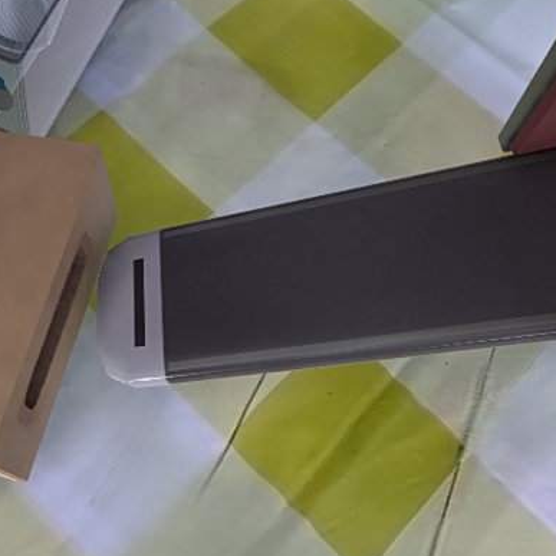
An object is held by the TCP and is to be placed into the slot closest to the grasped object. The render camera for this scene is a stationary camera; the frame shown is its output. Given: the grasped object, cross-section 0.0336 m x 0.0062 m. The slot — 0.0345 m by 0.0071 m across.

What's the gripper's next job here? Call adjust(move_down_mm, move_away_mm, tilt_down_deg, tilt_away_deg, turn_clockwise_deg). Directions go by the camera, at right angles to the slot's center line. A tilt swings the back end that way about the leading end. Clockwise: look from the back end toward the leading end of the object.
adjust(4.2, -9.6, 20, 5, 0)
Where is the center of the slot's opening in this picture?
(57, 325)
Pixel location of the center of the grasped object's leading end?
(100, 314)
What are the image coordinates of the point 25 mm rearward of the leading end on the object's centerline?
(218, 295)
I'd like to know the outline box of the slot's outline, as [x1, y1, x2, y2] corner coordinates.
[22, 241, 87, 412]
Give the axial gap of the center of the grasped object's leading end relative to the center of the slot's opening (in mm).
5 mm
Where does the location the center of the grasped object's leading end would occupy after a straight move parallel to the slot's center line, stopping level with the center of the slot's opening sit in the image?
(77, 309)
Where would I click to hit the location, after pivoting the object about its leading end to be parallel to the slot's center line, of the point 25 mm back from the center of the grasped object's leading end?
(217, 340)
